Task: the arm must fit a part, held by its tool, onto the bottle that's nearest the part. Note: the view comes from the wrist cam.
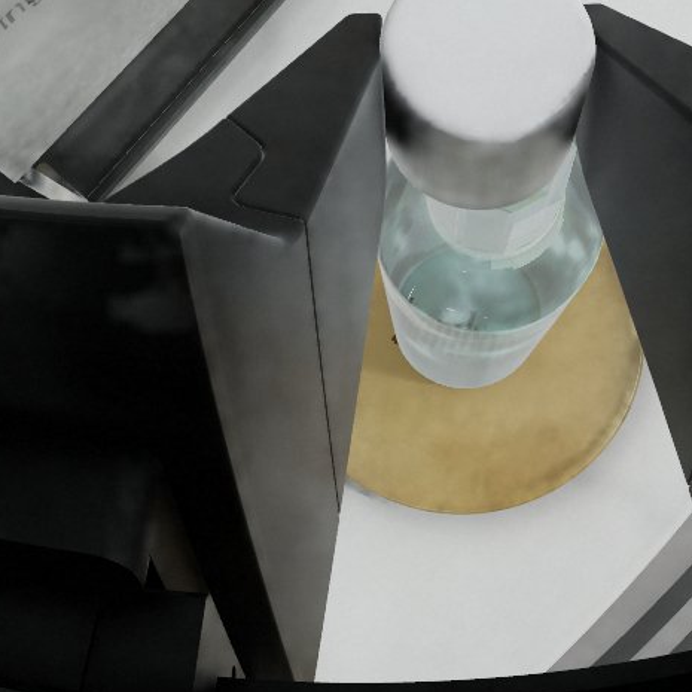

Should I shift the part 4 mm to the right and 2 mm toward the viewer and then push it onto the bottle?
No. Tilt the part's back end 3 deg toward the viewer, pivoting on its bottom. Then make that move, and guide it straight on.
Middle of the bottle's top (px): (505, 155)
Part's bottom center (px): (479, 123)
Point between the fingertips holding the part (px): (460, 52)
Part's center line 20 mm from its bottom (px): (488, 43)
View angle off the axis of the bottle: 20 deg
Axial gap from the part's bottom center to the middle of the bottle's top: 3 mm
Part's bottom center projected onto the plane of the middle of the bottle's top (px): (478, 133)
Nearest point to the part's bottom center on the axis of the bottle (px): (507, 146)
